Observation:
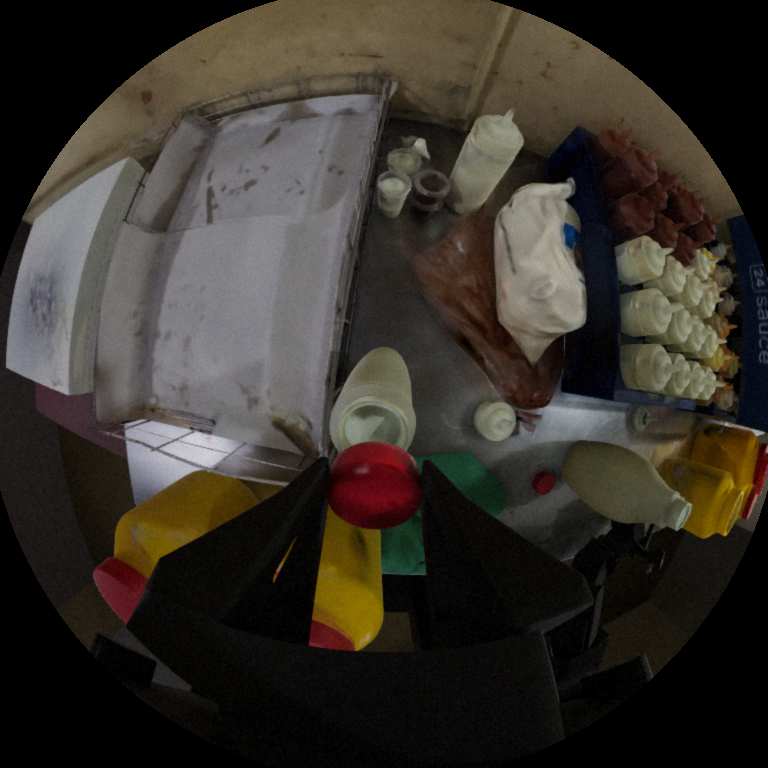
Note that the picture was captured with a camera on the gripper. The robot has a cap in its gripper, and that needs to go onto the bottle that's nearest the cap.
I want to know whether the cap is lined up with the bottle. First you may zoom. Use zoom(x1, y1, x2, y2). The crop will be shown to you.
zoom(240, 340, 470, 570)
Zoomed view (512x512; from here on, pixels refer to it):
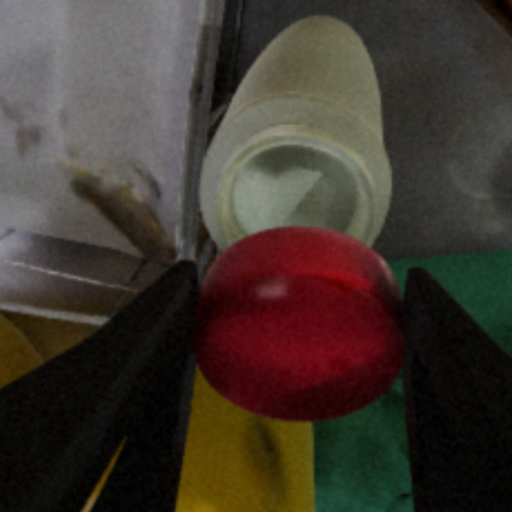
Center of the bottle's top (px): (294, 216)
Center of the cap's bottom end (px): (300, 308)
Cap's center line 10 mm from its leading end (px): (299, 344)
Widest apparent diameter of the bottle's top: 166 px
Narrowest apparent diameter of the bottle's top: 157 px
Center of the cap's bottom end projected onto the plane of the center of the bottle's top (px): (300, 290)
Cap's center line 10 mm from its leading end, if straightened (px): (301, 331)

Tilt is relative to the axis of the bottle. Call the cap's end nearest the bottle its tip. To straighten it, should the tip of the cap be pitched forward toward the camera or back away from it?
The tip should be pitched back away from the camera.

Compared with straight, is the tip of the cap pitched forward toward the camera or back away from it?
The tip is pitched forward toward the camera.

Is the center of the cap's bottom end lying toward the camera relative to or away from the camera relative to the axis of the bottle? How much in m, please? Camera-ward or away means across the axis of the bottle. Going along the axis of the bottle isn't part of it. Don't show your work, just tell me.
Away, 0.0159 m

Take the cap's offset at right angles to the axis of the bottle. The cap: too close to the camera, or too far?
Too far

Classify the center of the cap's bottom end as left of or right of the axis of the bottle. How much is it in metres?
Right, 0.0012 m

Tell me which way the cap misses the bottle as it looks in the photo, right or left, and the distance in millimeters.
Right, 1.2 millimeters
